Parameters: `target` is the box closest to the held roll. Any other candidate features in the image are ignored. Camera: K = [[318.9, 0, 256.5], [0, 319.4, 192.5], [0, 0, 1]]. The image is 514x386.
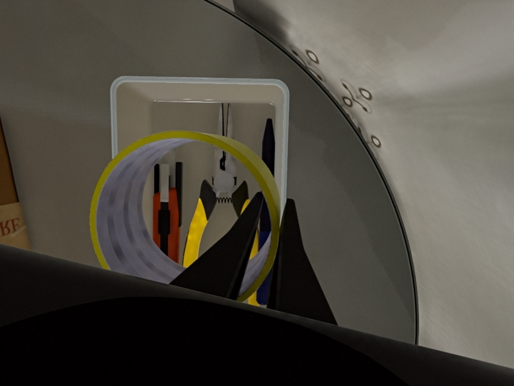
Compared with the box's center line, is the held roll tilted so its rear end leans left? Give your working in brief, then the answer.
Leading end at (207, 208)
30 mm back along its center line: (192, 220)
If it were straight, that would be at (197, 218)
The difference has a component of 5.0 px left
At about 2.07 px/mm, that's 5.0 / 2.07 = 2.4 mm
Its rear end leans asin(2.4 / 30) = 5° that way, so its leading end points right
Final answer: yes
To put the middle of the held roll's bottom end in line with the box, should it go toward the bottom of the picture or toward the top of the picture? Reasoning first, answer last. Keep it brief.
Leading end at (207, 208), box at (198, 221)
Gap along the axis ≈ 10.2 mm
Pushed straight in, it lands at (210, 205)
Its miss has a component of 15.9 px toward the top of the picture
Scale that way ≈ 1.62 px/mm
Offset = 15.9 / 1.62 = 9.8 mm
Final answer: down
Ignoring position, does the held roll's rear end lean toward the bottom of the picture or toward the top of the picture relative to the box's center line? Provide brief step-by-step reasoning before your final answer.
Leading end at (207, 208)
30 mm back along its center line: (192, 220)
If it were straight, that would be at (197, 218)
The difference has a component of 2.4 px toward the bottom of the picture
At about 2.04 px/mm, that's 2.4 / 2.04 = 1.2 mm
Its rear end leans asin(1.2 / 30) = 2° that way, so its leading end points toward the top of the picture
Final answer: down
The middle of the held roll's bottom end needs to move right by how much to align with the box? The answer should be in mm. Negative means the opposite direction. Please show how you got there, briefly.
Leading end at (207, 208), box at (198, 221)
Gap along the axis ≈ 10.2 mm
Pushed straight in, it lands at (210, 205)
Its miss has a component of 11.6 px right
Scale that way ≈ 1.64 px/mm
Offset = 11.6 / 1.64 = 7.1 mm
Final answer: -7.1
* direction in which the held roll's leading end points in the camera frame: [0.09, -0.15, 0.98]
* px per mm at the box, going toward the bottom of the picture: 1.6
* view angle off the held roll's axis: 18°
